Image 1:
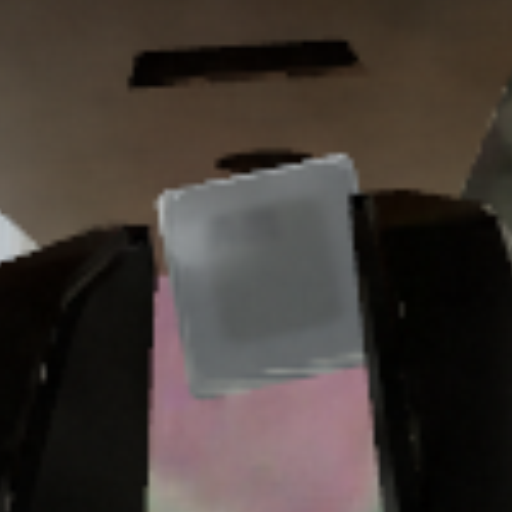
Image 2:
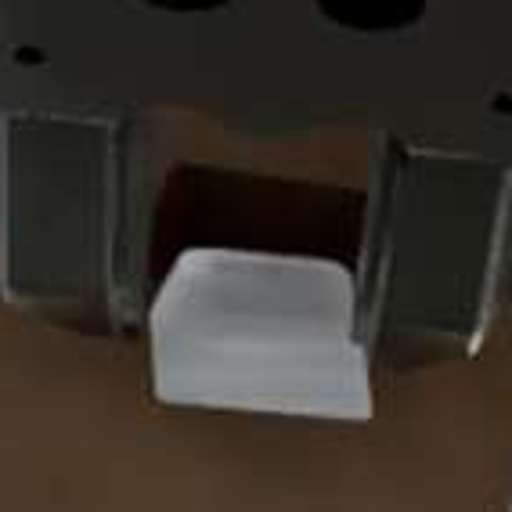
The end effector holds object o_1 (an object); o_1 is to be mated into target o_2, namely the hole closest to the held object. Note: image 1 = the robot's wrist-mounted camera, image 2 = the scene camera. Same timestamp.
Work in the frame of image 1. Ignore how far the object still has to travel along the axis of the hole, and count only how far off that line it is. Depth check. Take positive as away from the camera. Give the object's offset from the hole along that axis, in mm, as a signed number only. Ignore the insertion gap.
+0.6

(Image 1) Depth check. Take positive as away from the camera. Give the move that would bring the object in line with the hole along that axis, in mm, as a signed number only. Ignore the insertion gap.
-0.6

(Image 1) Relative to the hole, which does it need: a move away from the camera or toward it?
toward

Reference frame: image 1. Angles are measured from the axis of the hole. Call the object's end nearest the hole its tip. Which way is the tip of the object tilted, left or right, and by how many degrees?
Left, 8.6 degrees

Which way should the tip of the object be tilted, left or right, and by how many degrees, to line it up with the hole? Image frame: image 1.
Right, 8.6 degrees

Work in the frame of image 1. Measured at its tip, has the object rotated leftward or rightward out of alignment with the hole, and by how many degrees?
Leftward, 8.6°

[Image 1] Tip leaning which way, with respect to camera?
Toward the camera.

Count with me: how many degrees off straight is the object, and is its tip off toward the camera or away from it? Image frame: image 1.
3.4 degrees, toward the camera.
